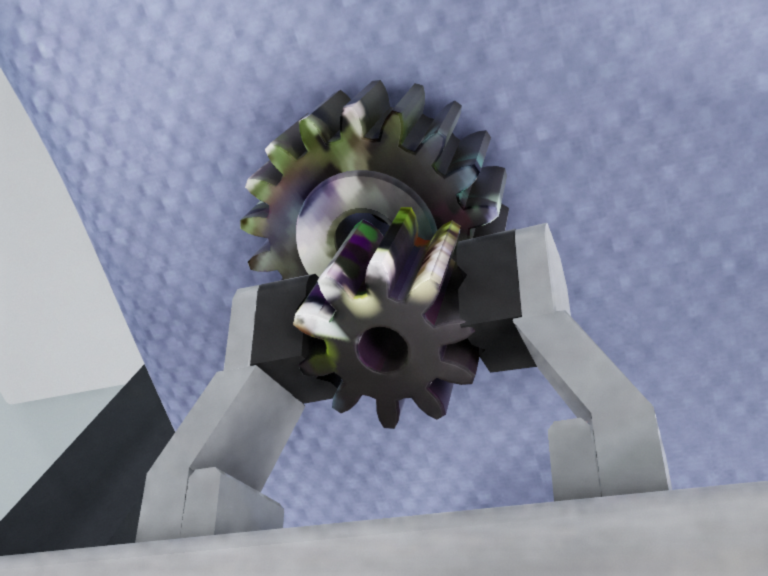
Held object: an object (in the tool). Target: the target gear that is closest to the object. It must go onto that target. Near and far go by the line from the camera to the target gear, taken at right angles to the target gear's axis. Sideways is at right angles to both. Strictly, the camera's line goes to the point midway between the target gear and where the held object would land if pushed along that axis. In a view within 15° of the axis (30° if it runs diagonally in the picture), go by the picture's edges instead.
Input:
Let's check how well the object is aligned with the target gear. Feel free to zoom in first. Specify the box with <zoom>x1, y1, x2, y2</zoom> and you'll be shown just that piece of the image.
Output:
<zoom>170, 30, 570, 430</zoom>
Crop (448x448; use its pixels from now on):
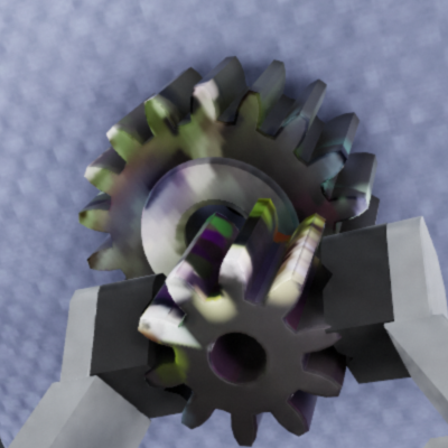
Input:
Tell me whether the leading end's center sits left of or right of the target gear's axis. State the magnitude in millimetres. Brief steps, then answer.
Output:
Leading end at (270, 283), target gear at (217, 240)
Gap along the axis ≈ 2.5 mm
Pushed straight on, it lands at (272, 277)
Its miss has a component of 66.0 px right
Scale that way ≈ 6.0 px/mm
Offset = 66.0 / 6.0 = 11.0 mm
Final answer: 11.0 mm right
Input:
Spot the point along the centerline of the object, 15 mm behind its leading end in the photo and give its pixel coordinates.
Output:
(252, 325)
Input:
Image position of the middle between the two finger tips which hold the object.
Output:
(254, 266)
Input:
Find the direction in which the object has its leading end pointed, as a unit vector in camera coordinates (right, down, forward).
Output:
[0.21, -0.42, 0.88]
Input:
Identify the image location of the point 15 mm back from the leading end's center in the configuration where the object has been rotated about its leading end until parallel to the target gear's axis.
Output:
(253, 326)
